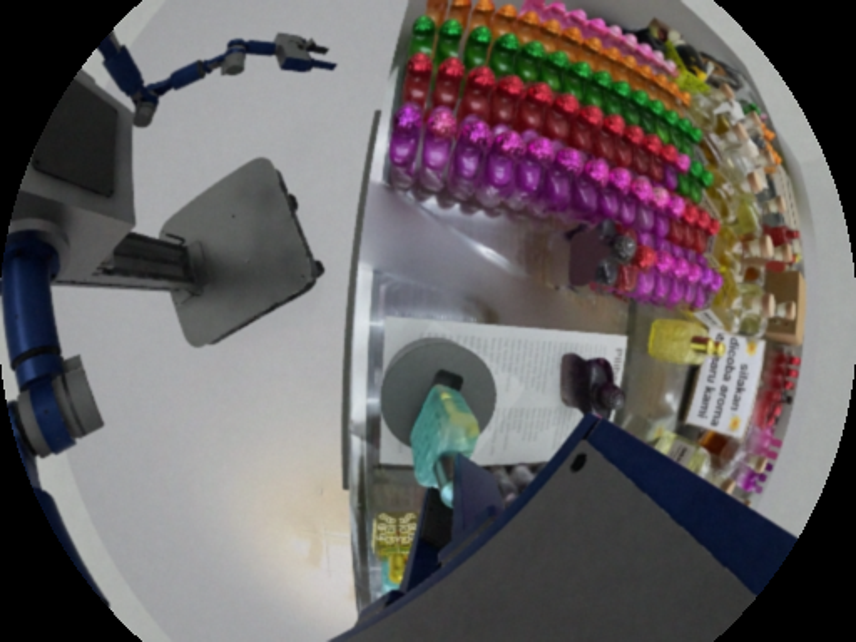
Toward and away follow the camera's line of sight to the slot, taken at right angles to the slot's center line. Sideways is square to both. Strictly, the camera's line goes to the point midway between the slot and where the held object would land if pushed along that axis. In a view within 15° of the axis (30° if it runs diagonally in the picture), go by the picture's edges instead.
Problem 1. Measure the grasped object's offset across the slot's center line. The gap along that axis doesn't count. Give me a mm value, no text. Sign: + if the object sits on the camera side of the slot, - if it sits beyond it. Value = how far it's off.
-3.6

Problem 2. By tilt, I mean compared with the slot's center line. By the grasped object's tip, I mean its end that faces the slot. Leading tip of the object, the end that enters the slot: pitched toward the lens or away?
Toward the lens

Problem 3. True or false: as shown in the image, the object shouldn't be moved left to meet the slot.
True

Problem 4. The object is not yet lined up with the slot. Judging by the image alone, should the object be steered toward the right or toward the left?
Toward the right
